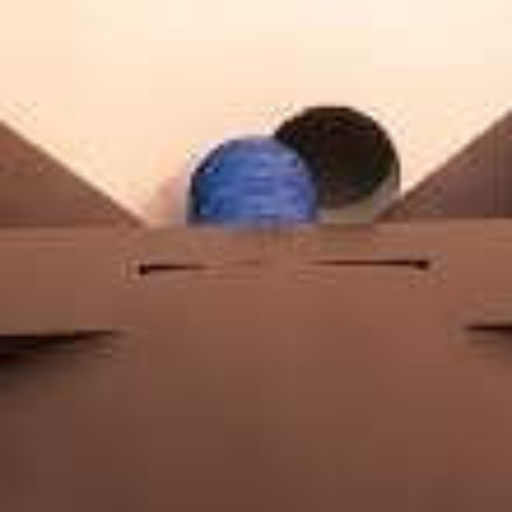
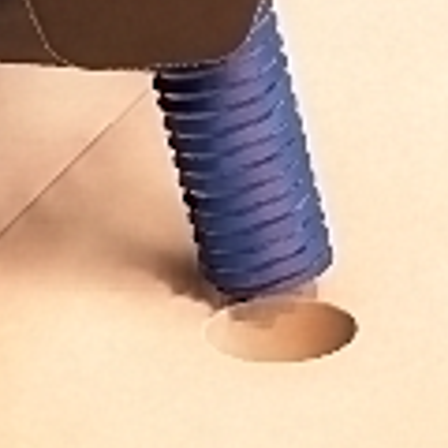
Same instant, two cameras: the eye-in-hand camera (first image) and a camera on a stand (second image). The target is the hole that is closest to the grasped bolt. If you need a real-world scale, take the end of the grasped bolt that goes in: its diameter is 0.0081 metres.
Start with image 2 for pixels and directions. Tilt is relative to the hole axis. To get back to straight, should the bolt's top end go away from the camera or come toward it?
Away

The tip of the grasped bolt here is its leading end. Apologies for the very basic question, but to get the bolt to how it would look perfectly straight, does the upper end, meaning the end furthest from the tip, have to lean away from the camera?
Yes

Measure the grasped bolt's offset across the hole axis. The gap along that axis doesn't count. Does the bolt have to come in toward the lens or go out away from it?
in

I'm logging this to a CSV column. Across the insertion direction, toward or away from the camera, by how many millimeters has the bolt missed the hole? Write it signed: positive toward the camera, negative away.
-5

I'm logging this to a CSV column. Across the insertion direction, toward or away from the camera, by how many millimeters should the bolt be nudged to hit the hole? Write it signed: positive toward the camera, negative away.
5

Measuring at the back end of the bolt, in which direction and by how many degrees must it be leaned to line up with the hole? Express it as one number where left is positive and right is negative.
-11.1°

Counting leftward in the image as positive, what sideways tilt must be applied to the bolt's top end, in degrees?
-11.1°

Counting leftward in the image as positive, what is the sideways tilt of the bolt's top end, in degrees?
11.1°
